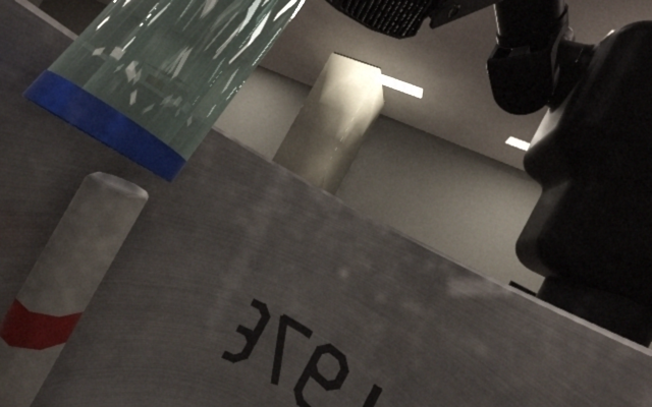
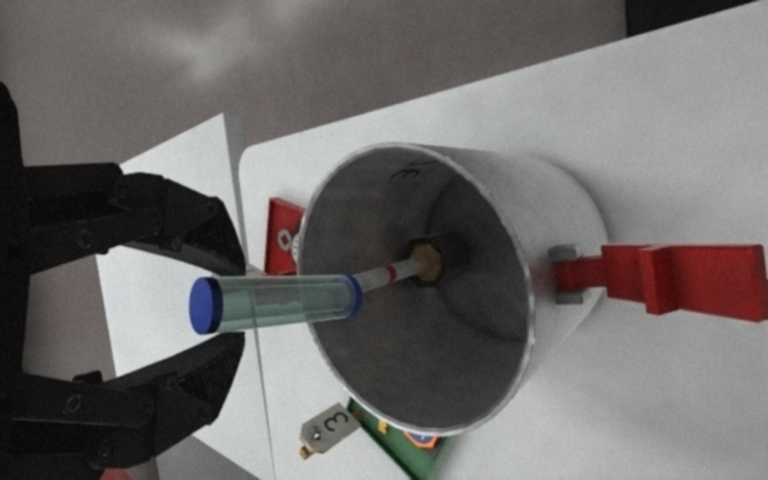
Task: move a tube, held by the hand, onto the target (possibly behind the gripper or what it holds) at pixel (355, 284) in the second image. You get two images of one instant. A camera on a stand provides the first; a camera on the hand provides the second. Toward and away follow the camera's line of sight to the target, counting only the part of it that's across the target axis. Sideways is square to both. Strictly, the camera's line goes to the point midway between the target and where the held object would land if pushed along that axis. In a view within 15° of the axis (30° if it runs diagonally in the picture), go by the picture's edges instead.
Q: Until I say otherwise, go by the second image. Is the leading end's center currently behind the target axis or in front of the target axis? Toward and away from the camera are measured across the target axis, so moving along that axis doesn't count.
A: behind
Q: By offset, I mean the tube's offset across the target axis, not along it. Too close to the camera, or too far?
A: Too far.
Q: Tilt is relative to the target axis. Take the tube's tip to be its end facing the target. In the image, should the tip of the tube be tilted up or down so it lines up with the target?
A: up
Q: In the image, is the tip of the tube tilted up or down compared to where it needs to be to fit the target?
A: down
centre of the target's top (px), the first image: [122, 183]
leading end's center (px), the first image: [106, 145]
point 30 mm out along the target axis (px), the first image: [187, 70]
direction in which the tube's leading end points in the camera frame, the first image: [-0.49, 0.84, -0.21]
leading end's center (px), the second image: [348, 296]
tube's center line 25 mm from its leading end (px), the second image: [317, 298]
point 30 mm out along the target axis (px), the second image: [321, 295]
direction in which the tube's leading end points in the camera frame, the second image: [0.68, 0.06, 0.73]
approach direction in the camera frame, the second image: [0.64, -0.13, 0.76]
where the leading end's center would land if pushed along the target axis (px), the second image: [355, 293]
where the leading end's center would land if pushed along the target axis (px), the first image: [90, 174]
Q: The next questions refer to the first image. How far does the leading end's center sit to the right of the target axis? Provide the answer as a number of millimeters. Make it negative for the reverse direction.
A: -5.7
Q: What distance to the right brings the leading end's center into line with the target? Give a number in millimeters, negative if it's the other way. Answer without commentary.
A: +5.7
